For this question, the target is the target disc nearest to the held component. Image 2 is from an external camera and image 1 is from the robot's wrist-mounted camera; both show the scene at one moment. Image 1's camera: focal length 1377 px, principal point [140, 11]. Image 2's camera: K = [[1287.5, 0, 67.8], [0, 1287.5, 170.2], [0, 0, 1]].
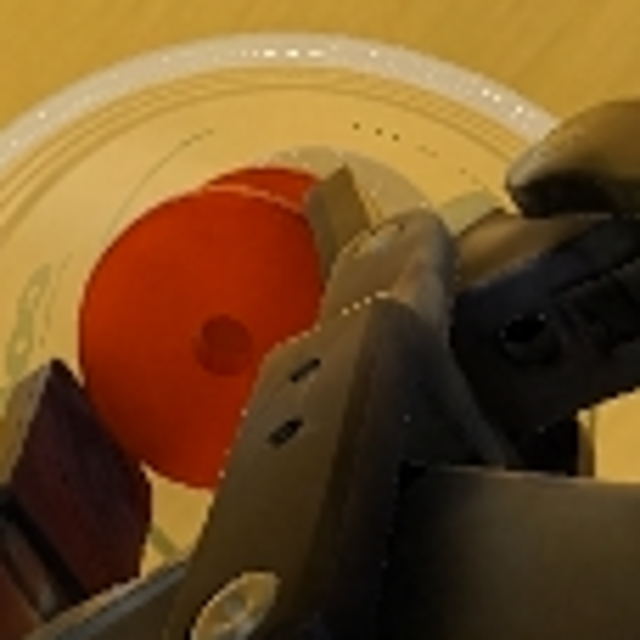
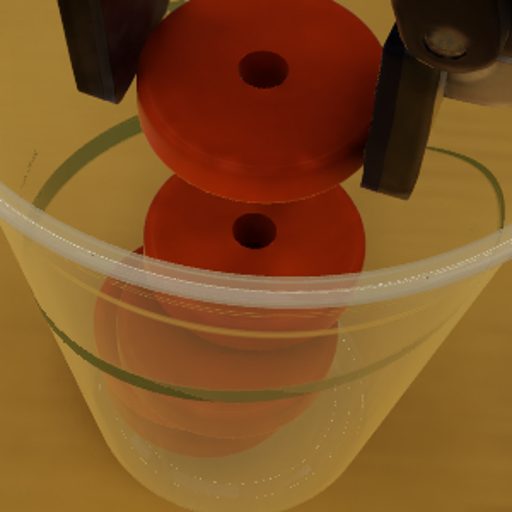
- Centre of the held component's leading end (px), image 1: [229, 328]
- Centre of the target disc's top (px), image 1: [267, 294]
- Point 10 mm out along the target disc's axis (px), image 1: [262, 308]
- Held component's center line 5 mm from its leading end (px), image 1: [226, 337]
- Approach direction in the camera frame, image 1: [0.16, 0.01, 0.99]
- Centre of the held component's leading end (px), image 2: [260, 108]
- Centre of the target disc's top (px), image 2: [254, 230]
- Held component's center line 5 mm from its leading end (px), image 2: [261, 87]
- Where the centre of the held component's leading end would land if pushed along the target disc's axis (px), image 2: [249, 214]
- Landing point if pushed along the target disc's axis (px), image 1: [246, 286]
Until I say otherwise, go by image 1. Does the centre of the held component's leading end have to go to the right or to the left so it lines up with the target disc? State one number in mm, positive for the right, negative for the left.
3
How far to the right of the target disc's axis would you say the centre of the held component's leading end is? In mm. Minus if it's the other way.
-3
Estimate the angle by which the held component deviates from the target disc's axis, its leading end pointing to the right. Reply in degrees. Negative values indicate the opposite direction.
0
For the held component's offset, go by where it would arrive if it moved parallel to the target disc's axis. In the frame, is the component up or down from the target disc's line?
It's up from the line in the frame.
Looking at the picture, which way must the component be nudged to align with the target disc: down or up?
Down
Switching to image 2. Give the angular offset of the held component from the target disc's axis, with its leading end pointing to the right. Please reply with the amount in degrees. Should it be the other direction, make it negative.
0
